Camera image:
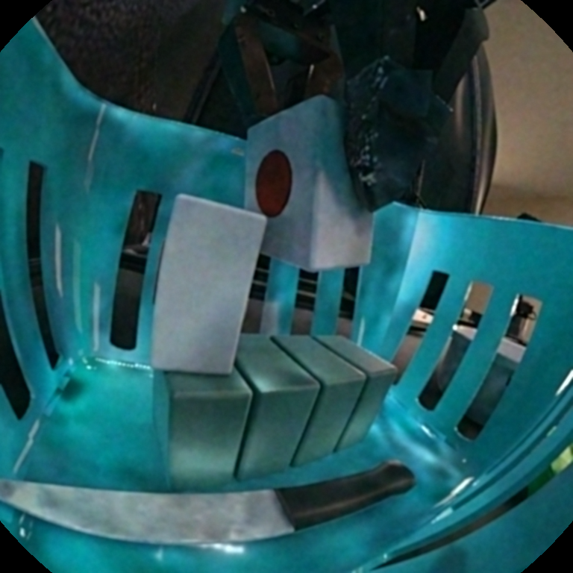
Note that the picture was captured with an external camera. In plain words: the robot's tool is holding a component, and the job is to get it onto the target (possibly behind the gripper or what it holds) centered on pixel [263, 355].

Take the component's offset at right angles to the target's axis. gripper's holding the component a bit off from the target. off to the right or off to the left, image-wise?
to the right
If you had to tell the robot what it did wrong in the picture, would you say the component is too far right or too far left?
I'd say it's too far right.
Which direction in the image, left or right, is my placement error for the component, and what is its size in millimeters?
Right, 3.1 mm
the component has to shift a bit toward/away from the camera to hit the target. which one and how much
toward, 1.2 mm
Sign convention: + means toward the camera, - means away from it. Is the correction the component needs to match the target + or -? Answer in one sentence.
The correction is +.
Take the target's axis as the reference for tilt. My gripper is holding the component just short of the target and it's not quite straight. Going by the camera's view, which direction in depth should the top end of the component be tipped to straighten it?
Away from the camera
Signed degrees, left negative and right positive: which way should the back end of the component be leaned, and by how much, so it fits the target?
+11°
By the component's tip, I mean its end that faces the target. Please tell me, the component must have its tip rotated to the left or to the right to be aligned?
To the left.
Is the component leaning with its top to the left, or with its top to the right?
Top to the left
